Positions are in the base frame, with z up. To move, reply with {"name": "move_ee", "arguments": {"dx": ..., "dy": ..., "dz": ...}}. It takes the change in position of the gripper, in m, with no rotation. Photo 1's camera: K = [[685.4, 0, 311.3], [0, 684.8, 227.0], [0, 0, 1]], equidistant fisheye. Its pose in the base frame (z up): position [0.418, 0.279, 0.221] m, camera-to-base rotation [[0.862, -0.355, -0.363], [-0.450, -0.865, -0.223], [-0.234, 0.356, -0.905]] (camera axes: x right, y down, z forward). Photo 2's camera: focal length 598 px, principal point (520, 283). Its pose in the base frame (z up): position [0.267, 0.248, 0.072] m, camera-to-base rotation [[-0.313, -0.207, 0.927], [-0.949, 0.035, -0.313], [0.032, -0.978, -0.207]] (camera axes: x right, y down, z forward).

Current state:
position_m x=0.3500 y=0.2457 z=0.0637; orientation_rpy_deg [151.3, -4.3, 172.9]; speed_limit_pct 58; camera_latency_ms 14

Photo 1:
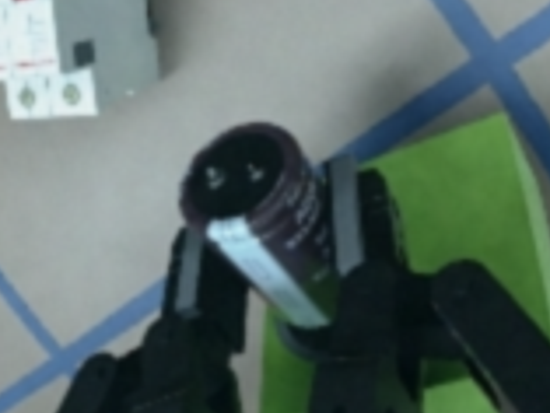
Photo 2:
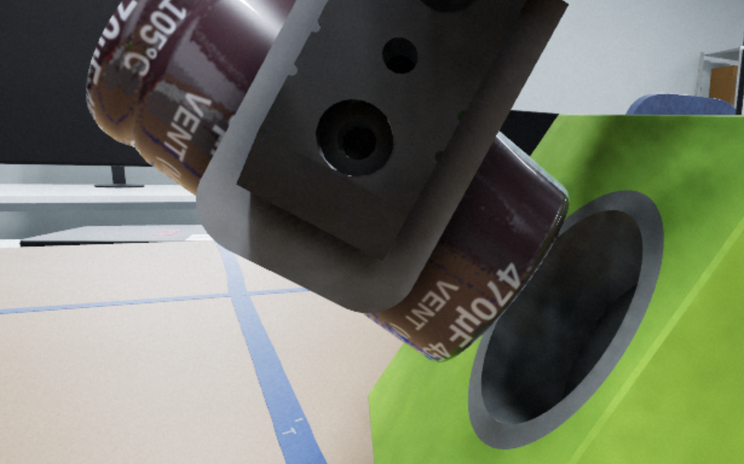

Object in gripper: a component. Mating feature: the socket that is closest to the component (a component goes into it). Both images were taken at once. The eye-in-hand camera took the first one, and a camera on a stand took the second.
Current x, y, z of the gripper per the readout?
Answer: x=0.3500 y=0.2457 z=0.0637
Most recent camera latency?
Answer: 14 ms
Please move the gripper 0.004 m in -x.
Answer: {"name": "move_ee", "arguments": {"dx": -0.0040, "dy": 0.0000, "dz": 0.0000}}
